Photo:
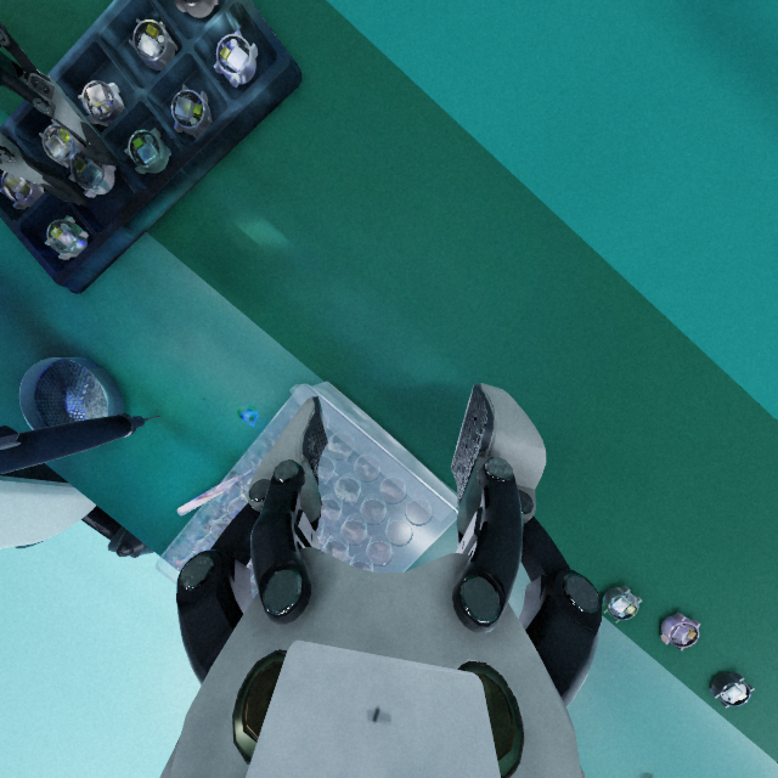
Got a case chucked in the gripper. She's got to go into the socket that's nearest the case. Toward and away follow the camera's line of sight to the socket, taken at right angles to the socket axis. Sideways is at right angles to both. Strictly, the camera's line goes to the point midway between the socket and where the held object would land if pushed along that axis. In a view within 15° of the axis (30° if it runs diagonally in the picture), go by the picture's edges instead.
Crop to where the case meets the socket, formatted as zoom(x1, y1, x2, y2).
zoom(20, 50, 220, 250)
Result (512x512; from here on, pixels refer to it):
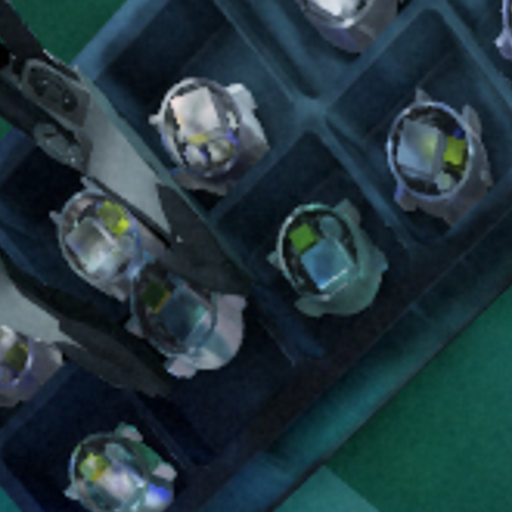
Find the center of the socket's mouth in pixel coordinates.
(199, 359)
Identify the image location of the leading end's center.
(203, 322)
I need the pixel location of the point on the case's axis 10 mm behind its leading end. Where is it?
(172, 304)
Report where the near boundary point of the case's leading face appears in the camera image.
(243, 346)
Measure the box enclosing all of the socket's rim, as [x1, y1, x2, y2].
[97, 242, 301, 471]
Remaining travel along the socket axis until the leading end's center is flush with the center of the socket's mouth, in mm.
7 mm
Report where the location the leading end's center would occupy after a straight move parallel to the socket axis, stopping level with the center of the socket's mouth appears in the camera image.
(224, 335)
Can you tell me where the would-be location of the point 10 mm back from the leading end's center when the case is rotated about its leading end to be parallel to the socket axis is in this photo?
(172, 304)
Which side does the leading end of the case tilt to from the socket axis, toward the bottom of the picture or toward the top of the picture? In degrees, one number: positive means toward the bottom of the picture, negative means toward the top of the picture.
0
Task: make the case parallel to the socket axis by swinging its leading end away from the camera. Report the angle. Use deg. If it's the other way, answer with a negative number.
0
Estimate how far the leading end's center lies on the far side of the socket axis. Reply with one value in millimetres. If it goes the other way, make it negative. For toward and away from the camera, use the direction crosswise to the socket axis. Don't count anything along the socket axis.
-6
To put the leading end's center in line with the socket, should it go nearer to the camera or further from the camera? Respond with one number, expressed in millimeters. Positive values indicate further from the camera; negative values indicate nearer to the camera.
+6
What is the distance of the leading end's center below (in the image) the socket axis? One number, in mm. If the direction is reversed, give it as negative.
-14
